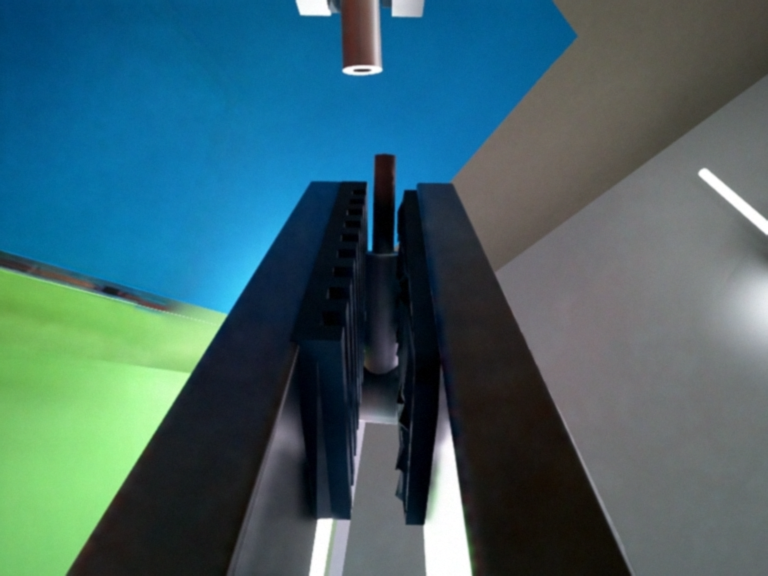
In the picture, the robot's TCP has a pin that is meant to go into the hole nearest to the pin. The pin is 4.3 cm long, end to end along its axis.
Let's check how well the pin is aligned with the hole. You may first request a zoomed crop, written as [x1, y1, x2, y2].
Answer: [230, 50, 660, 480]
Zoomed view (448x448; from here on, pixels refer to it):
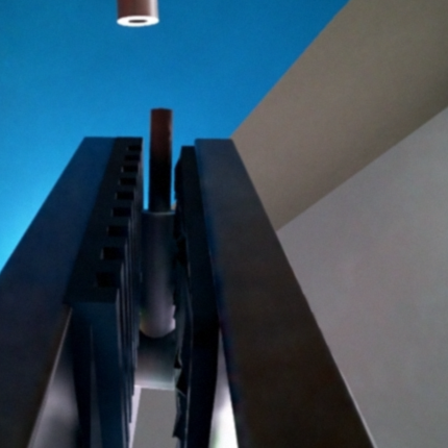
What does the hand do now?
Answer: Shift the pin 3.7 mm left and 10.4 mm away from the camera. Then push it straight in.
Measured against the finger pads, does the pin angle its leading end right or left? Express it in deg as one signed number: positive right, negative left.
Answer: 0
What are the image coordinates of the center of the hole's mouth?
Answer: (138, 20)
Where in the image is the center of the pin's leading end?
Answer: (161, 107)
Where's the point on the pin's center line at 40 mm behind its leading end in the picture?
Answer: (156, 367)
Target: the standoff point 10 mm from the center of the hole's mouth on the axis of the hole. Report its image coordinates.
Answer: (137, 87)
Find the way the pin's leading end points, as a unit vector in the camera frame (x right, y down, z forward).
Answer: [0.02, -0.98, -0.21]
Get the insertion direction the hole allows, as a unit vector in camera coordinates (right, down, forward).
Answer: [0.02, -0.97, -0.23]
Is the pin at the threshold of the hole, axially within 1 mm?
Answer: no
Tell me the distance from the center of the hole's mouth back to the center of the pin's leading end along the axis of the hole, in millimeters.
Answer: 13.8 mm
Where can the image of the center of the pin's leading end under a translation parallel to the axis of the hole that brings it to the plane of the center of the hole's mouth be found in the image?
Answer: (163, 0)
